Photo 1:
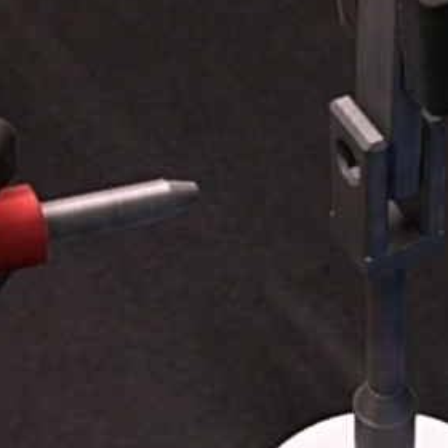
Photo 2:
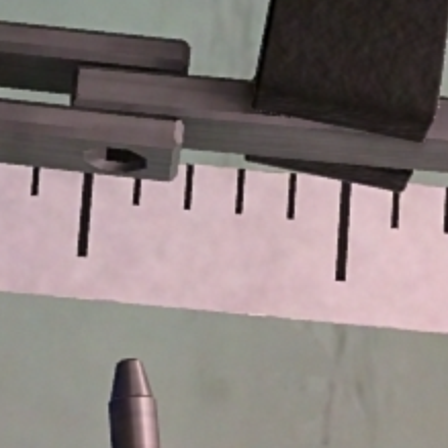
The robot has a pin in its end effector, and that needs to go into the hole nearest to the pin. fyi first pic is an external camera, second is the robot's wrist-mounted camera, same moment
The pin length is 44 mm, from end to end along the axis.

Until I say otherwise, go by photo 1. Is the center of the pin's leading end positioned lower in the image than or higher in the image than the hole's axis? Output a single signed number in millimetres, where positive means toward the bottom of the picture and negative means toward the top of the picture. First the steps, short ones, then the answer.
Leading end at (196,192), hole at (348,161)
Gap along the axis ≈ 22.3 mm
Pushed straight in, it lands at (346,140)
Its miss has a component of 20.4 px toward the top of the picture
Scale that way ≈ 7.24 px/mm
Offset = 20.4 / 7.24 = 2.8 mm
Answer: -2.8

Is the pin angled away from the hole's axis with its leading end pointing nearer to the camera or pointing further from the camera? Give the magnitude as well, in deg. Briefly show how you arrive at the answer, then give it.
If it were straight, the pin would be seen about 76° from end-on
It's seen about 69° from end-on
Its rear end leans 76 - 69 = 7° nearer to the camera, so its leading end points further from the camera
Answer: further, 7°

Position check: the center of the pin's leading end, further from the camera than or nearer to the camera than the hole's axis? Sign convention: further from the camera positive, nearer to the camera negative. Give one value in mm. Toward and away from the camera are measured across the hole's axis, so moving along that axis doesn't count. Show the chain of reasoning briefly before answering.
Photo 1: leading end at (196,192), hole at (348,161)
Photo 2: leading end at (128,360), hole at (115,158)
Let g be the gap along the axis, d the offset away from photo 1's camera, and s the offset downward in photo 1
s ≈ -2.8 mm
In photo 1 it looks 20.2 mm out along the axis: 0.94 g + 0.33 d = 20.2
In photo 2 it looks 3.7 mm across the axis (right is positive): -0.72 d - 0.69 s = 3.7
Solving: g = 22.4 mm, d = -2.5 mm
Answer: -2.5

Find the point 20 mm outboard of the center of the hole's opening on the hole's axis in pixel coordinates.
(216,208)

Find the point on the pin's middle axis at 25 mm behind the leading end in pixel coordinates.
(9,230)

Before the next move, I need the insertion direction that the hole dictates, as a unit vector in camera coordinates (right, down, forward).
[0.86, -0.35, 0.38]

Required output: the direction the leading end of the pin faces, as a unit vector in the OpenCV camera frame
[0.83, -0.23, 0.51]

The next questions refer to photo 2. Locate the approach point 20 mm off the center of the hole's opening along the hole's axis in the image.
(95,335)

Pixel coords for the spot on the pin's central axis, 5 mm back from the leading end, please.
(132,409)

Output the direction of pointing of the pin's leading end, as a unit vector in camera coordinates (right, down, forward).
[-0.04, -0.89, 0.46]

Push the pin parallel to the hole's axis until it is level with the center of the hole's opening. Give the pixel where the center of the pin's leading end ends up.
(149,161)
